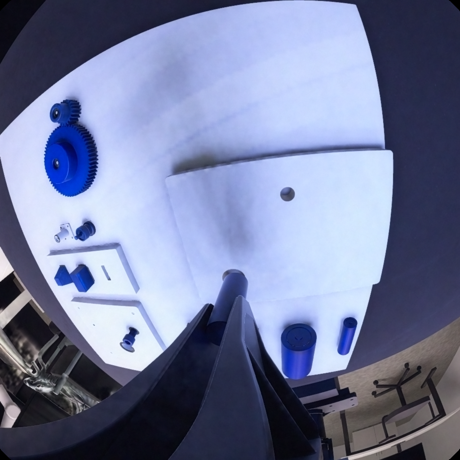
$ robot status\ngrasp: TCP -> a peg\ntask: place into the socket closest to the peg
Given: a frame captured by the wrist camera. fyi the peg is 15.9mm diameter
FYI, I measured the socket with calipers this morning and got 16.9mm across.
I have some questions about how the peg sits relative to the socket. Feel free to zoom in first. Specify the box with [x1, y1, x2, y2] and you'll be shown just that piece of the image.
[140, 200, 320, 380]
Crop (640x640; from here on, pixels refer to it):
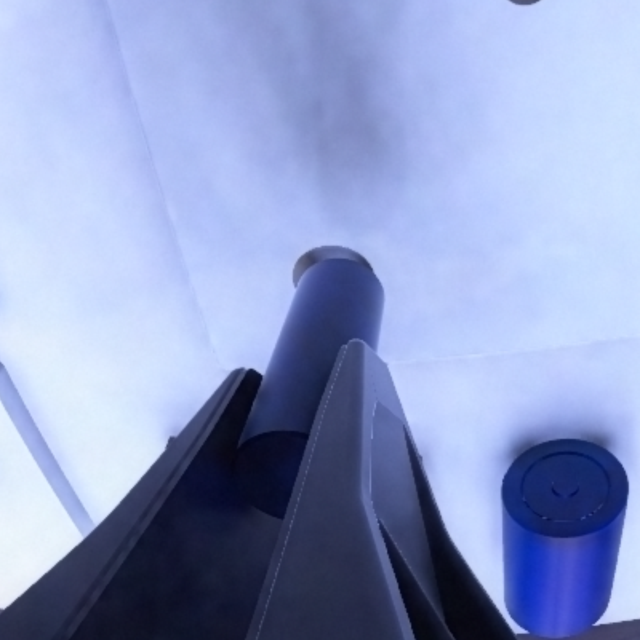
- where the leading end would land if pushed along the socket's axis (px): [349, 236]

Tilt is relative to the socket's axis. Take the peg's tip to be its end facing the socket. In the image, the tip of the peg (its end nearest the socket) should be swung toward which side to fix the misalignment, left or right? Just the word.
left

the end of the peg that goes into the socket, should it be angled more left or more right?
left
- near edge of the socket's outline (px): [338, 246]

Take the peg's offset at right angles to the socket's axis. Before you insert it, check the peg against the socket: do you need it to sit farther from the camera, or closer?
Farther

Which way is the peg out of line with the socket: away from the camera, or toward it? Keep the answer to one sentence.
It is out of line toward the camera.
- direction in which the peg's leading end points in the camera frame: [0.14, -0.25, 0.96]
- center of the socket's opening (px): [333, 279]
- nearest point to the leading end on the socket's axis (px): [323, 341]

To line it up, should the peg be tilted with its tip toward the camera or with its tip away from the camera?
Tilt it 9° with its tip toward the camera.
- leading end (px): [340, 296]
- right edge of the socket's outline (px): [374, 285]
